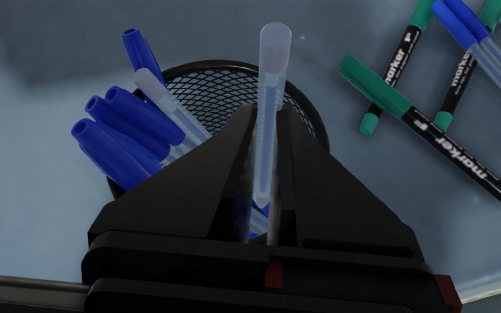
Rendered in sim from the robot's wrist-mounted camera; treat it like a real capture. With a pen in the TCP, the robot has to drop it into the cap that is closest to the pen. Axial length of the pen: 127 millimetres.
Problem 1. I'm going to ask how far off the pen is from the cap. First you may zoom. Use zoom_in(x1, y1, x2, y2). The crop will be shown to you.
zoom_in(180, 160, 300, 280)
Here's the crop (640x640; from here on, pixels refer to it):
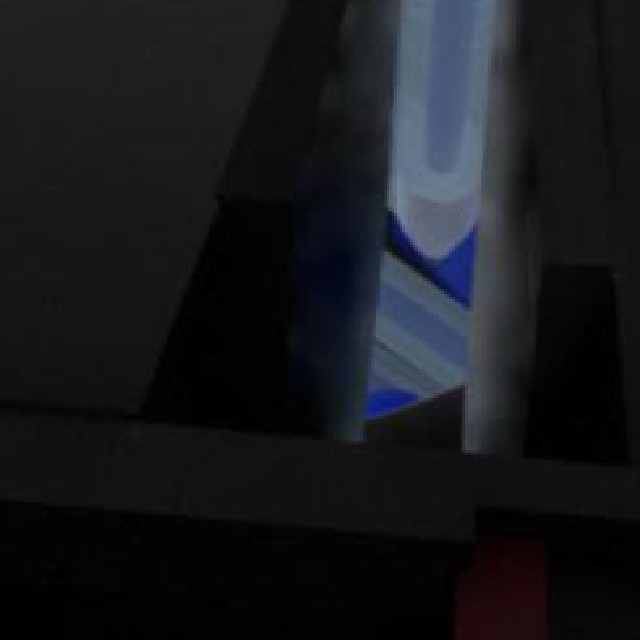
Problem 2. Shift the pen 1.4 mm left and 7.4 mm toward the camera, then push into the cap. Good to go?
Not yet. Tilt the pen's rear end 5 deg away from the camera, pivoting on its leading end. Then make that move, and guide it straight in.
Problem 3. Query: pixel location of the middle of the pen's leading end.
(432, 264)
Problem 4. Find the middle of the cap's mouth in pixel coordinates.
(391, 436)
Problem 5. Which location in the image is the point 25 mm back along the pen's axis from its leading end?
(442, 155)
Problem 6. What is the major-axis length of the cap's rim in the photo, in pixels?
85
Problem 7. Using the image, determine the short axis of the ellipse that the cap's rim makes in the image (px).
79
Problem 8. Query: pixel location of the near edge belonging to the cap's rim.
(385, 477)
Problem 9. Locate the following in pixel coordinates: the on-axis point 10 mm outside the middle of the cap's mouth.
(397, 395)
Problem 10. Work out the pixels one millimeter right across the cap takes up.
11.3
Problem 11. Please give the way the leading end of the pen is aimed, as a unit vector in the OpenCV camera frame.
[-0.01, 0.42, 0.91]
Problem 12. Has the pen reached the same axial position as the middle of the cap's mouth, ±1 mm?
No
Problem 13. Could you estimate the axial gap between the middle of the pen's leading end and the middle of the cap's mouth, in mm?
21.5
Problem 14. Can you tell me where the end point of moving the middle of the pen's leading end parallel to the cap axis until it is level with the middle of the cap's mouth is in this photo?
(417, 362)
